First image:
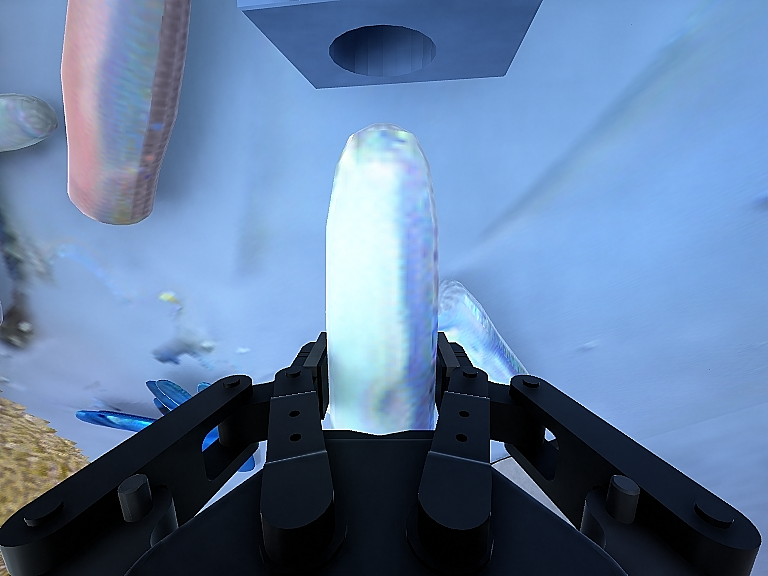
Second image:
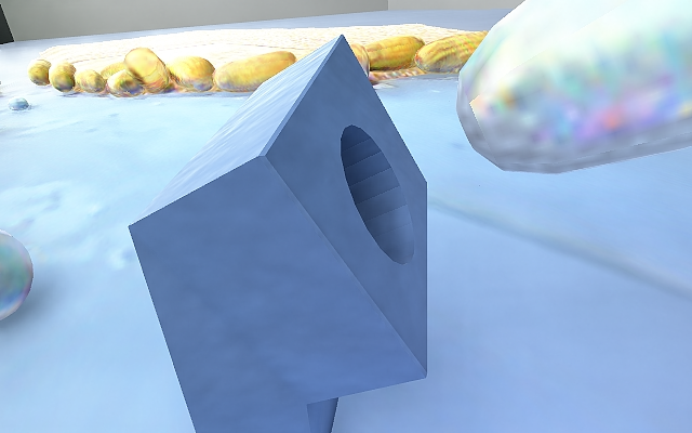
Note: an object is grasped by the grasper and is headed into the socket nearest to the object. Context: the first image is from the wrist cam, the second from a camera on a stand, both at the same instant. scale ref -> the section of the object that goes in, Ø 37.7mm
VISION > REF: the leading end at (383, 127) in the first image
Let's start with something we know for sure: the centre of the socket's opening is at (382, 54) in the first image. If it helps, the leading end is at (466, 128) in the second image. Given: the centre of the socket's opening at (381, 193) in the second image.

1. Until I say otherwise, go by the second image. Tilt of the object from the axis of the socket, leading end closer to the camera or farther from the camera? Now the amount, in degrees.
0.4° farther
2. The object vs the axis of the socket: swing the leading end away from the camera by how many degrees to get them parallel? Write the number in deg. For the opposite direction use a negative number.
-0.4
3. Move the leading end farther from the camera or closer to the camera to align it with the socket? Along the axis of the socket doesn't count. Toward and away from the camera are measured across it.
farther
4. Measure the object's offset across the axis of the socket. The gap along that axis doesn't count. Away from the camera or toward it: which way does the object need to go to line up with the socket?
away
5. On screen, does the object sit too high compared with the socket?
Yes
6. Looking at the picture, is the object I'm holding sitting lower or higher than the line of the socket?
higher
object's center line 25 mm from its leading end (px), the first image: (383, 198)
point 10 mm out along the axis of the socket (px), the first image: (382, 85)
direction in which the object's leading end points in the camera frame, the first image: [0.00, -0.98, -0.21]
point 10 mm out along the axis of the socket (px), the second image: (415, 178)
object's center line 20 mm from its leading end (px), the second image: (554, 87)
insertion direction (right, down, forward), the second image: [-0.84, 0.35, 0.41]
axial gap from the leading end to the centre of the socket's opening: 26.0 mm
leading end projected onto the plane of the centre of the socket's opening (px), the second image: (369, 172)
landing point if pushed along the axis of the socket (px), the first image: (382, 46)
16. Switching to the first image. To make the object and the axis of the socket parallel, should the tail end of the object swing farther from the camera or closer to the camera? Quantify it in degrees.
0.7° farther
